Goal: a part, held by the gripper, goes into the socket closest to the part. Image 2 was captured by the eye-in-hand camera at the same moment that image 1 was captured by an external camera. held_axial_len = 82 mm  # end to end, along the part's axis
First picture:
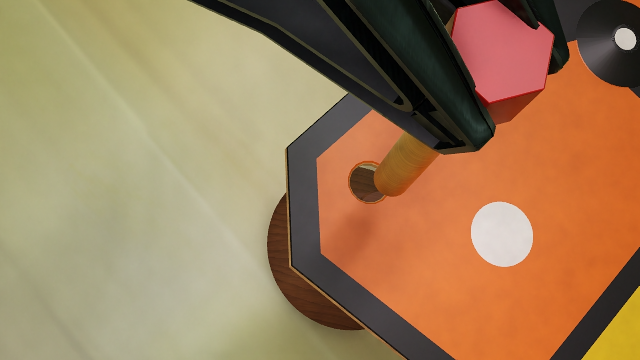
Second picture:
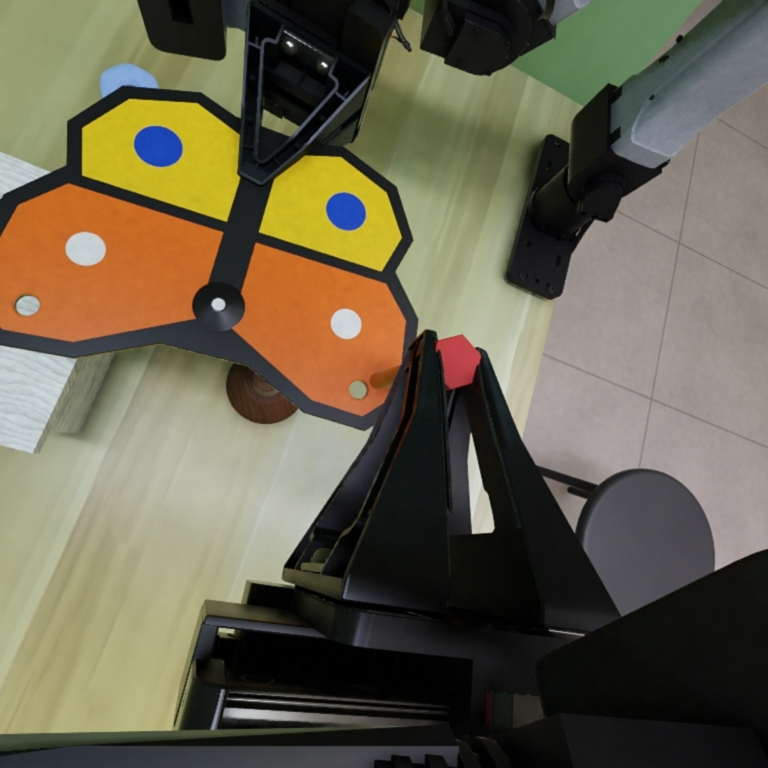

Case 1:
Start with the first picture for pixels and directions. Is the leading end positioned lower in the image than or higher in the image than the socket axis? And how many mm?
5 mm lower

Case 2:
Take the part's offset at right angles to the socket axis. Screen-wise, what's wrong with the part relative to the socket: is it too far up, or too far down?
It's too far down on the screen.

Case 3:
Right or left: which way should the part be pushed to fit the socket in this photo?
It should be pushed to the right.

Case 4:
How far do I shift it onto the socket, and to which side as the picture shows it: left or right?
1 mm to the right

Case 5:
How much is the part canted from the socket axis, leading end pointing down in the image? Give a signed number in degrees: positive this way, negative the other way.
0

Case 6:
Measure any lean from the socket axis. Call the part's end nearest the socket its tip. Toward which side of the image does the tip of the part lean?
Right

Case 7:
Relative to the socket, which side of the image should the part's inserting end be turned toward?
Left
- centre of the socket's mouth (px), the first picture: [369, 182]
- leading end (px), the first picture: [390, 180]
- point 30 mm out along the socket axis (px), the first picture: [405, 149]
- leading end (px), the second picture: [376, 381]
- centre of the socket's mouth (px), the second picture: [358, 389]
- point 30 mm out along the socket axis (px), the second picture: [372, 381]
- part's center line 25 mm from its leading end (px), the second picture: [394, 376]
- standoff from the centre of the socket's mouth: 21 mm
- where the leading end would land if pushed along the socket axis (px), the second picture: [366, 386]
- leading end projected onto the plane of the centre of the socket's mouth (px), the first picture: [366, 200]
